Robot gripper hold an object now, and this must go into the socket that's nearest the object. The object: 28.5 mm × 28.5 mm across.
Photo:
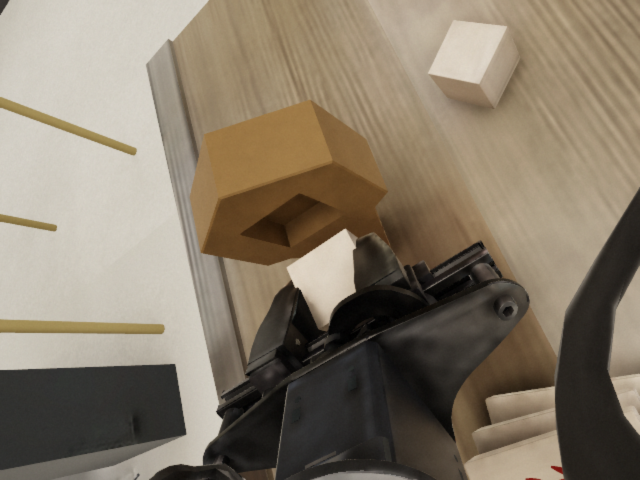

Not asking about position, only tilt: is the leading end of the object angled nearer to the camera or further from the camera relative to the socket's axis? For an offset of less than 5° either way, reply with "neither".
neither
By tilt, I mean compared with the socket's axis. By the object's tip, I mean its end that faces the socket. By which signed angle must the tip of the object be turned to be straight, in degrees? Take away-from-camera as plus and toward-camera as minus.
-4°
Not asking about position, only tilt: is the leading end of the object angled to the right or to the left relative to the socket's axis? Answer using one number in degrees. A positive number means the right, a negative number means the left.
-8
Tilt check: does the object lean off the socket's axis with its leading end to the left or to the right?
Left
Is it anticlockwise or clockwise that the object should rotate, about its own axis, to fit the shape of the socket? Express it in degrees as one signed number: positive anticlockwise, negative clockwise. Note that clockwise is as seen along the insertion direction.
+11
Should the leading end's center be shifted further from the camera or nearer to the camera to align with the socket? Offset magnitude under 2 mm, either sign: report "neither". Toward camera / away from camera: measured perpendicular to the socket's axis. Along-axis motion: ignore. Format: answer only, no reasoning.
Nearer
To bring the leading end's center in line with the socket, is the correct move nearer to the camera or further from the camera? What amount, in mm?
Nearer, 12.2 mm
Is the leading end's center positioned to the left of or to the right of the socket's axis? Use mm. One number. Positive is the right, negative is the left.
+9.7
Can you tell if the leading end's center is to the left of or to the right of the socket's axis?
Right
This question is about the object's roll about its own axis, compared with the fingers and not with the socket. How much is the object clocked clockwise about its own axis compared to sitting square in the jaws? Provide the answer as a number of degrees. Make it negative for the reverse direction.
0
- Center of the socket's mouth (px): (294, 223)
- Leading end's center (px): (330, 256)
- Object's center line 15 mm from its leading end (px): (345, 287)
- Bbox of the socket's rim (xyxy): [238, 193, 347, 247]
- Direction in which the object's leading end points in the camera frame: [-0.40, -0.80, 0.45]
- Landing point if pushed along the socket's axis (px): (321, 228)
